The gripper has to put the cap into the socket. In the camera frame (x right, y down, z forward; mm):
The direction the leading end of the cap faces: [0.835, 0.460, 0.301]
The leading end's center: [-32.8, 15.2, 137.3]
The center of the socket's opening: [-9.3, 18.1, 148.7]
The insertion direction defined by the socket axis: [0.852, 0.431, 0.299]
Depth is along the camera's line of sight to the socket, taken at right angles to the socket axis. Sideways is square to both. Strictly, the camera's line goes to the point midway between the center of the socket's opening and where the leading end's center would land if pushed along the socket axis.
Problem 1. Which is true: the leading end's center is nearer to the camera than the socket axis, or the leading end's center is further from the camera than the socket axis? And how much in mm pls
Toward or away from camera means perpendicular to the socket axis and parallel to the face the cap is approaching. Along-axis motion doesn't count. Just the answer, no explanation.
nearer, 2.8 mm
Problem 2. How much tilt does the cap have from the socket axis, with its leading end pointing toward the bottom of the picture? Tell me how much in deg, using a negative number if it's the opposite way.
2
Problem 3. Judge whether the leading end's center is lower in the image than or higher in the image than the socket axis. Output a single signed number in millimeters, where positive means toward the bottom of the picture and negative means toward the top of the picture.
8.6
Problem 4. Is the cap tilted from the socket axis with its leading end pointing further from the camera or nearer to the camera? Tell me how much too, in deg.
0 degrees
